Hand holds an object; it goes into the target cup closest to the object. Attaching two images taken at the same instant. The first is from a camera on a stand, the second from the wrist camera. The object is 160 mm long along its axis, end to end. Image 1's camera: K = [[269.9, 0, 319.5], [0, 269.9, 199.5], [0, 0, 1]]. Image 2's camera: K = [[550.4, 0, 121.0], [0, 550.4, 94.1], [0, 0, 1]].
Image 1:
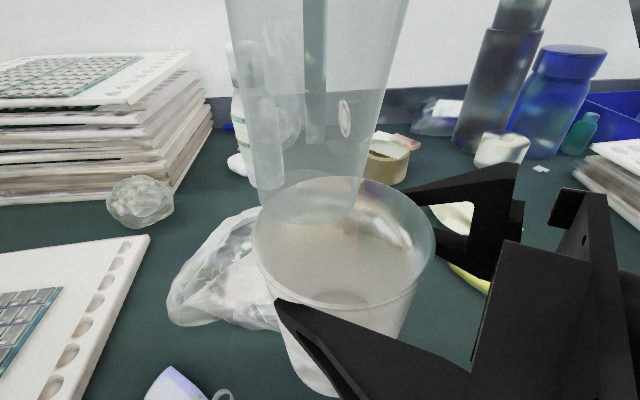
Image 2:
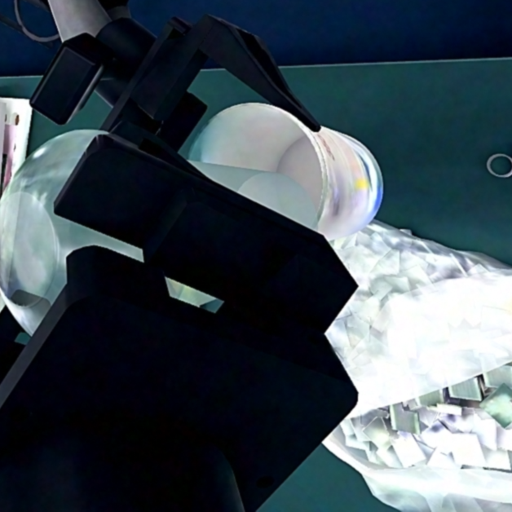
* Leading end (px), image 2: [271, 221]
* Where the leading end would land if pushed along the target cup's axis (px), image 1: [308, 199]
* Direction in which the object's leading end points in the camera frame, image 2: [0.71, 0.10, 0.69]
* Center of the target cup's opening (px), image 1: [341, 225]
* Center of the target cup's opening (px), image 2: [248, 179]
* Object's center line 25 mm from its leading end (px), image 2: [245, 223]
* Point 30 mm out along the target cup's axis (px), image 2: [221, 177]
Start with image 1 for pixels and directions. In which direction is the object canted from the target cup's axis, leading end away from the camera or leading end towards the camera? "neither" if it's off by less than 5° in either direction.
neither
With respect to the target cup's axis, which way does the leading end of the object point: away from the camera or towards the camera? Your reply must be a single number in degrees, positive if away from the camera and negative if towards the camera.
-2
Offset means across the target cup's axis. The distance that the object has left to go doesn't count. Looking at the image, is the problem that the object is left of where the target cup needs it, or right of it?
It's left of it.
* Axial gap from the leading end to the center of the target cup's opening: 4.3 mm
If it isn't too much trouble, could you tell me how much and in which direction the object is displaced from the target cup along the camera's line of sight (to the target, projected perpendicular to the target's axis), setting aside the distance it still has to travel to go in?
20.8 mm away from the camera
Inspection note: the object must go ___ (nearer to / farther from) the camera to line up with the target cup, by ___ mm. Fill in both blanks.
Nearer to, 20.8 mm
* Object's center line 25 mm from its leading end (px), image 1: [309, 151]
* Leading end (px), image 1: [307, 193]
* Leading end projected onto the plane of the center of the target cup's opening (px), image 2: [275, 220]
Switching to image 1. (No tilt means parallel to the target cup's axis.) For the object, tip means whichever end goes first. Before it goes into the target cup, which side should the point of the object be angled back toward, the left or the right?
It should be angled back toward the right.
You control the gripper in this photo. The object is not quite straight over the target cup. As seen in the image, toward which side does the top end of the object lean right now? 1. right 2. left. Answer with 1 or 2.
1
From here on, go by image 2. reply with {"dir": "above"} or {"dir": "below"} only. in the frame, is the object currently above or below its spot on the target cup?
{"dir": "below"}
